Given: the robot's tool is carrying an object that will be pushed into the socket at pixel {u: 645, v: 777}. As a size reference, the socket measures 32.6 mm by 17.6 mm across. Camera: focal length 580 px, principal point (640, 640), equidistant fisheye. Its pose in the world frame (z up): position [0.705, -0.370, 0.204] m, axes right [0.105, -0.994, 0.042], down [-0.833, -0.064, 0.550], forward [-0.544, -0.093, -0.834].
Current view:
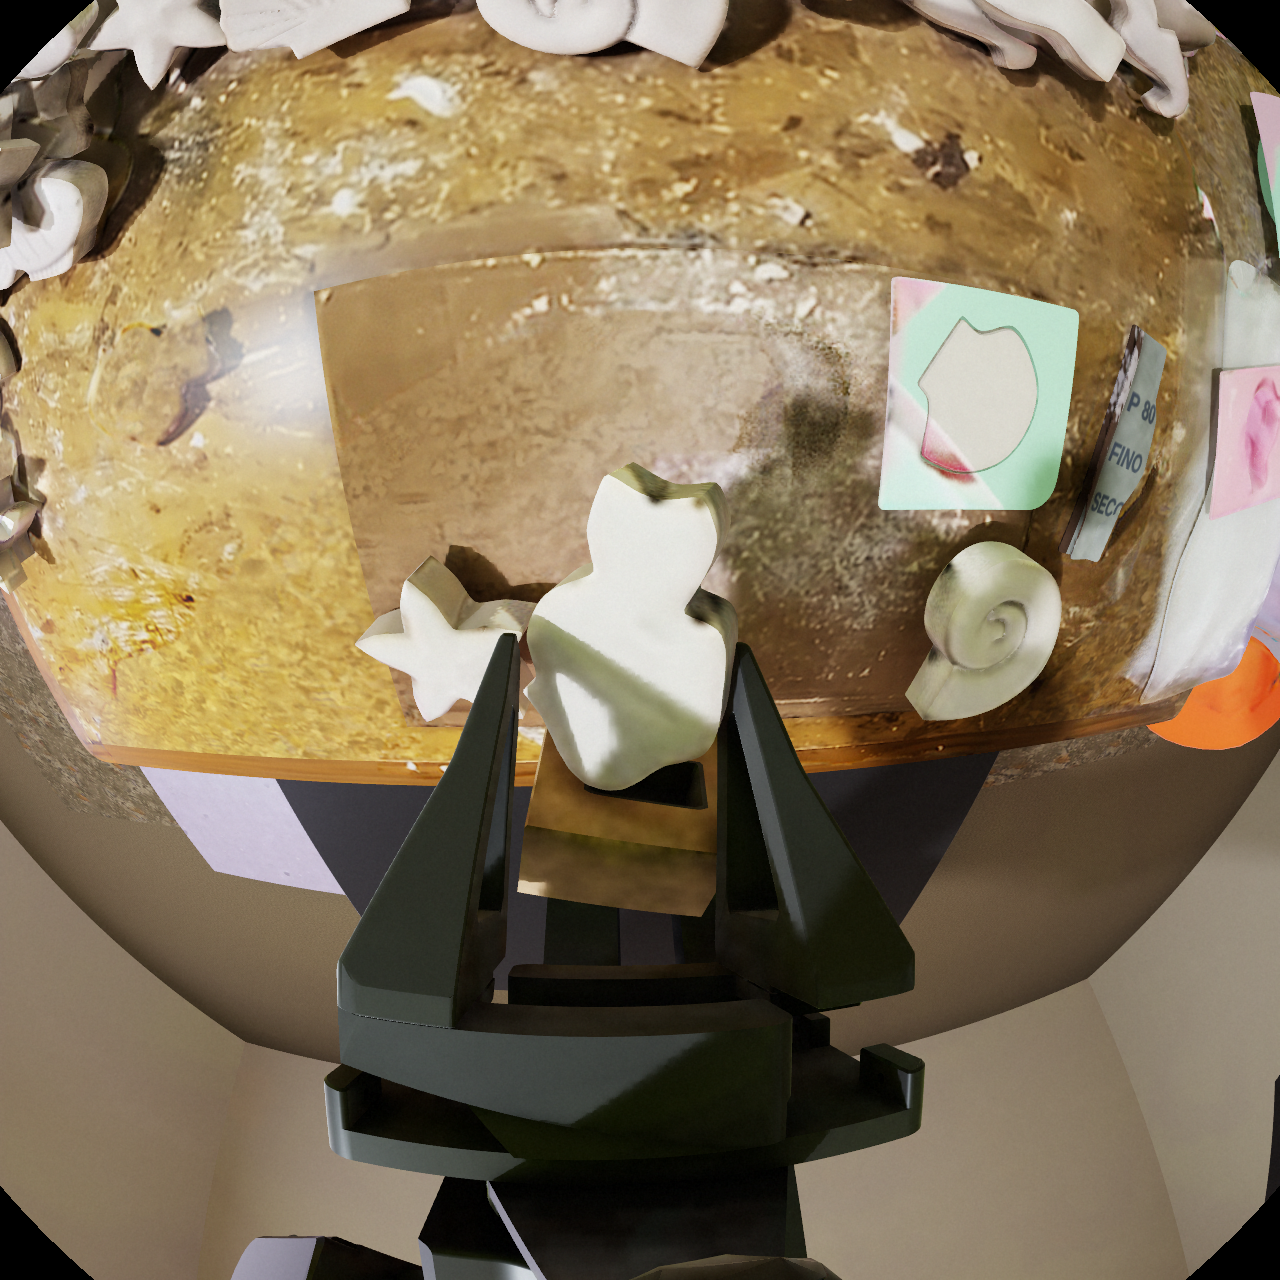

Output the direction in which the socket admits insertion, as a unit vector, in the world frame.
[-0.99, 0.11, 0.00]
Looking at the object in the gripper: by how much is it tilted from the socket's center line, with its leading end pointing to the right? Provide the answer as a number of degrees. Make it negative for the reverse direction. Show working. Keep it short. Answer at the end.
Leading end at (598, 769)
50 mm back along its center line: (638, 615)
If it were straight, that would be at (636, 612)
The difference has a component of 3.3 px to the right
At about 4.57 px/mm, that's 3.3 / 4.57 = 0.7 mm
Its rear end leans asin(0.7 / 50) = 1° that way, so its leading end points to the left
=> -1
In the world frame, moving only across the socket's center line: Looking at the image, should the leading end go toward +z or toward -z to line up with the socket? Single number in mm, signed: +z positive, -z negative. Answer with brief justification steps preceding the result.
Move to the right ≈ 13.1 mm, along [-0.10, -0.97, 0.21]
Move away from the viewer ≈ 6.2 mm, along [-0.02, -0.21, -0.98]
z: 13.1 × 0.21 + 6.2 × -0.98 = -3.3 mm
=> -3.3
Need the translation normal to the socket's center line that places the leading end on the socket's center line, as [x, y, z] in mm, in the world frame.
[-1.5, -14.1, -3.2]
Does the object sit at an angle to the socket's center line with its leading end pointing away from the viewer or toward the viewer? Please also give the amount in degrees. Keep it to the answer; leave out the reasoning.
away, 1°
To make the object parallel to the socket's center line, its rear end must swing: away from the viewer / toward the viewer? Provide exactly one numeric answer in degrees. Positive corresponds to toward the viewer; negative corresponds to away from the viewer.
-1
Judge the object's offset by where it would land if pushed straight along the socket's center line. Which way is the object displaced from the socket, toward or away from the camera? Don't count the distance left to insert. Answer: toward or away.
toward
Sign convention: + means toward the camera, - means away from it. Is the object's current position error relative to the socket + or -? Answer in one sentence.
The error is +.
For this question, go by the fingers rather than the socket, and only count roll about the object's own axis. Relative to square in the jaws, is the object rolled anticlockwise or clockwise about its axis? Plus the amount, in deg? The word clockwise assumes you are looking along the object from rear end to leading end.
clockwise, 26°
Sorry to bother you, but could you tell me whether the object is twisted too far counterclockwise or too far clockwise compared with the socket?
Clockwise
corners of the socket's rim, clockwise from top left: (591, 746), (699, 763), (703, 808), (586, 790)
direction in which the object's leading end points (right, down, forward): [-0.22, 0.81, 0.55]
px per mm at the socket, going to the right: 3.5
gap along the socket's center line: 4.0 mm
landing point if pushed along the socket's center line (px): (596, 779)
